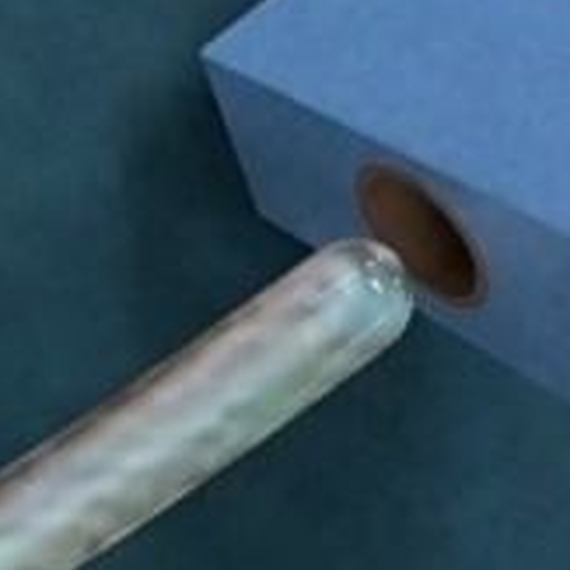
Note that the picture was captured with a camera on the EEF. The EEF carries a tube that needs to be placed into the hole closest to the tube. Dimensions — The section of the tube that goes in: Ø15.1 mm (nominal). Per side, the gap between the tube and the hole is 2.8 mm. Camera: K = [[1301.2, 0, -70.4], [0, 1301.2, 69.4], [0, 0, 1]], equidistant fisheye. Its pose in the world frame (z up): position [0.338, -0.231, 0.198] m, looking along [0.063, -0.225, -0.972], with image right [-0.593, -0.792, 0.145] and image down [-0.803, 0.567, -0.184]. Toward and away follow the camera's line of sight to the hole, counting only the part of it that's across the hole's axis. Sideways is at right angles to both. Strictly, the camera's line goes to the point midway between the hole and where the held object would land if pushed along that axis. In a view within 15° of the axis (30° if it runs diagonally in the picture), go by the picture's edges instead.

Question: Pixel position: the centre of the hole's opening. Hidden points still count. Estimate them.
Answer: (419, 237)
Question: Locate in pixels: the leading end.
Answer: (398, 264)
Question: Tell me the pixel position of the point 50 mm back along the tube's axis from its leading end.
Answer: (81, 491)
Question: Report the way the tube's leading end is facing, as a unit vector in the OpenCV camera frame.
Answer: [0.84, -0.53, 0.12]
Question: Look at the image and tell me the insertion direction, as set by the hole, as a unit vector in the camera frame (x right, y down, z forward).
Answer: [0.79, -0.57, 0.23]
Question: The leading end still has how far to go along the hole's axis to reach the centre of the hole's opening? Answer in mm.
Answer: 6.2 mm
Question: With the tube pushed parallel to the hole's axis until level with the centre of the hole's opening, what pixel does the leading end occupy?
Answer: (430, 234)
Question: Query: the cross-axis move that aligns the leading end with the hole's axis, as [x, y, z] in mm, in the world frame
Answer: [-0.3, 0.0, -3.0]
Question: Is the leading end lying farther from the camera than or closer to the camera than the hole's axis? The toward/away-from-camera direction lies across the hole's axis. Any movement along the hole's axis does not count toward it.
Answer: Closer
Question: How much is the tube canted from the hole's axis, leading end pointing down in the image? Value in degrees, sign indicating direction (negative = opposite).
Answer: 5
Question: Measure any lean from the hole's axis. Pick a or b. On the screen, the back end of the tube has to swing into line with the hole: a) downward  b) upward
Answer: a
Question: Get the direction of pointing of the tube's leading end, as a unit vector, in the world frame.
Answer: [-0.06, -0.99, 0.10]
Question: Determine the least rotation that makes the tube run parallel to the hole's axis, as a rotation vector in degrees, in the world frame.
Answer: [6, 0, 4]
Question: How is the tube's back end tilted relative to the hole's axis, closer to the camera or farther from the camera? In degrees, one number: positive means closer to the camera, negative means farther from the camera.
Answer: -5
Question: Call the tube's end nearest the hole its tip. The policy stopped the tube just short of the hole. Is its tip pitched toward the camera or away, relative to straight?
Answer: Its tip is pitched toward the camera.
